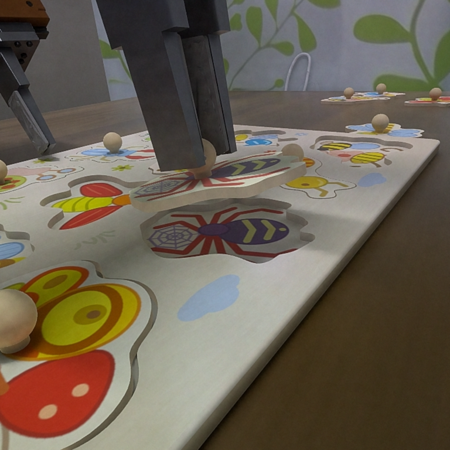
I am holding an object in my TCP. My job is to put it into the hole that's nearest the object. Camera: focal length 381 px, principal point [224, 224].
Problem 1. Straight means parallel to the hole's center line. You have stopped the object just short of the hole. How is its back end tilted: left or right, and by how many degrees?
Left, 9.3°

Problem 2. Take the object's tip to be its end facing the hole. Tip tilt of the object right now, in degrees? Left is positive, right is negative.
-9.3°

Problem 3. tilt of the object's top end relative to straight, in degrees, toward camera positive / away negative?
-6.5°

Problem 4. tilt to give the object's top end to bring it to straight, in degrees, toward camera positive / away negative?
+6.5°

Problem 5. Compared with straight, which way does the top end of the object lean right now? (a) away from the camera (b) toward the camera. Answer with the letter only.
a

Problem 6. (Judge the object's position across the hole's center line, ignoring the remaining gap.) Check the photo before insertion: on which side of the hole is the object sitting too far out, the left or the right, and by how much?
The left, 2.4 mm
